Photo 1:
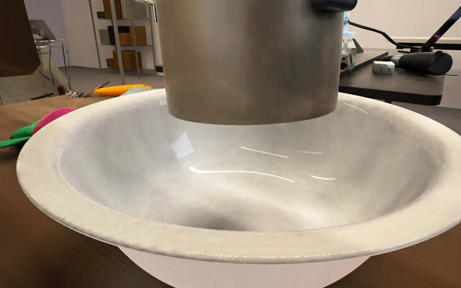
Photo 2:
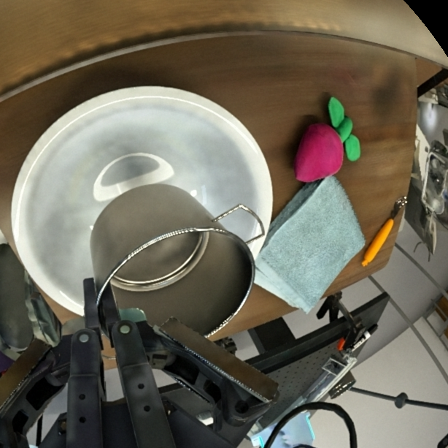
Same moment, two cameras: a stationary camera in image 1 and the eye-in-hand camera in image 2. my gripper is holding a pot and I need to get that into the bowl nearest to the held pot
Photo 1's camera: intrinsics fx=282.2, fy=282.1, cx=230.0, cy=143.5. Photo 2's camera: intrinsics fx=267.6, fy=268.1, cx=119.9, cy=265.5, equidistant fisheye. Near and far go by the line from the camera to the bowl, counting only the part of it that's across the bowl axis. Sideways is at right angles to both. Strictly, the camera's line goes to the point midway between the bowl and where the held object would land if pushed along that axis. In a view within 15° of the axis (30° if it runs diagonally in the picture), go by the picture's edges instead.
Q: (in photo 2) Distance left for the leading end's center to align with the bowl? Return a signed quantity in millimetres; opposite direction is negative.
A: -3
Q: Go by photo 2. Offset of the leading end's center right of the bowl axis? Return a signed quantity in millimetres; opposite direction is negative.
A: -3
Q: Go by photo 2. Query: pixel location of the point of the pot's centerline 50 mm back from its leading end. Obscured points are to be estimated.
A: (172, 284)
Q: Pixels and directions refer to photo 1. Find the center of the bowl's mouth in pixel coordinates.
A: (243, 118)
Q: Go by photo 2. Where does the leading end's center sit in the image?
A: (150, 240)
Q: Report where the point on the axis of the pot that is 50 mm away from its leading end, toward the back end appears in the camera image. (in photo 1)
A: (248, 8)
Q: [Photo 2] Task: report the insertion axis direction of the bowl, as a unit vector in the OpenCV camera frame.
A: [-0.08, -0.60, 0.80]
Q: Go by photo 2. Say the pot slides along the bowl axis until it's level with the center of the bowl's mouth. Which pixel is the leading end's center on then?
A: (149, 235)
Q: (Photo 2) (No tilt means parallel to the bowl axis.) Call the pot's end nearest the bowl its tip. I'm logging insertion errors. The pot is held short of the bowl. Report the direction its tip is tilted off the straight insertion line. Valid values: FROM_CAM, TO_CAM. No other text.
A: TO_CAM
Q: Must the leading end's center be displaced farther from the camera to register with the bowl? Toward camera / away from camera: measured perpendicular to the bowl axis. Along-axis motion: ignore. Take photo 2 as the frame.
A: No
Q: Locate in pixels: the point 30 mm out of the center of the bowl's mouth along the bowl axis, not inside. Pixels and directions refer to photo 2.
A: (159, 254)
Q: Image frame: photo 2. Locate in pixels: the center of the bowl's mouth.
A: (151, 232)
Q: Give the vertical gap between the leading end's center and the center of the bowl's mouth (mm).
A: 6 mm
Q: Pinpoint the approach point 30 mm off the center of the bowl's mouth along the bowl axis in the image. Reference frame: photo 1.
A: (244, 63)
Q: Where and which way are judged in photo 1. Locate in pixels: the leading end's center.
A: (250, 107)
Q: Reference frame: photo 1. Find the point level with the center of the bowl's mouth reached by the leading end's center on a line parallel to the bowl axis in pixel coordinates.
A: (250, 118)
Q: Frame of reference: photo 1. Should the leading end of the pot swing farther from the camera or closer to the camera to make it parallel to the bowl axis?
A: Farther
